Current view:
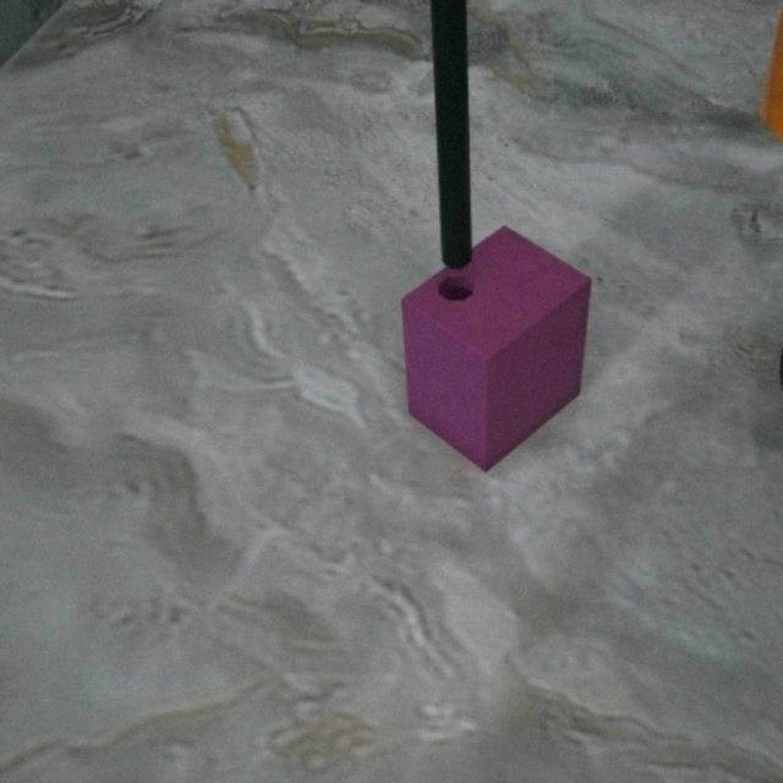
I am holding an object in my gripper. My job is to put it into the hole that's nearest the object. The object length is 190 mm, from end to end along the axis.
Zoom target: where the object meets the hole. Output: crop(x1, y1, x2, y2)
crop(330, 130, 540, 340)
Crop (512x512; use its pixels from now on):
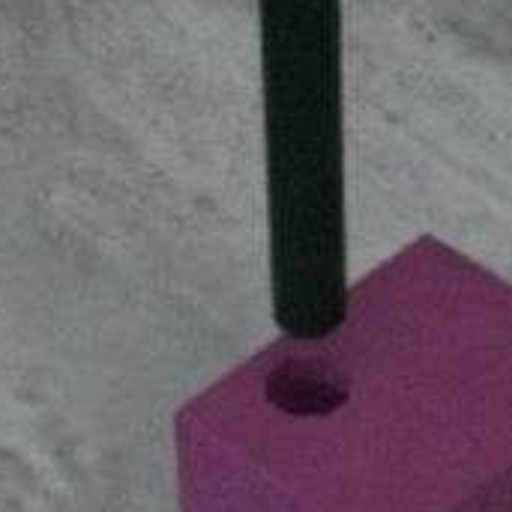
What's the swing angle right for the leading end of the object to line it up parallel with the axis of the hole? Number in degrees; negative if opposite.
-1
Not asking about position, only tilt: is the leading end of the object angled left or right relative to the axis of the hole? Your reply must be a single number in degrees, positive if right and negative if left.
1
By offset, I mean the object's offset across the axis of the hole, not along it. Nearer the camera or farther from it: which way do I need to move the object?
Farther from it.
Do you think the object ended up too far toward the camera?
Yes
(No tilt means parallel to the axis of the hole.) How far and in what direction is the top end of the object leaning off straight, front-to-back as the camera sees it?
8° away from the camera
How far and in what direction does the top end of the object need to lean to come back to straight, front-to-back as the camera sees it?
8° toward the camera
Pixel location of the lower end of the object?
[310, 323]
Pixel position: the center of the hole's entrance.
[307, 386]
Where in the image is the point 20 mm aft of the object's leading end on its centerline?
[305, 164]
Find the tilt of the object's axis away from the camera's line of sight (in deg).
54
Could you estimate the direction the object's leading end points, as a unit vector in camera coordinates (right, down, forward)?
[0.06, 0.75, 0.66]
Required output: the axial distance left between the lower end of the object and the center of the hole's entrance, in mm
11.1
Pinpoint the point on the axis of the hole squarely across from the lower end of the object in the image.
[306, 312]
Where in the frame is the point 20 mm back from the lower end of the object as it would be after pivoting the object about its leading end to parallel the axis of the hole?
[308, 179]
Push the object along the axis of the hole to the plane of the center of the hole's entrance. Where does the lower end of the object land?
[311, 397]
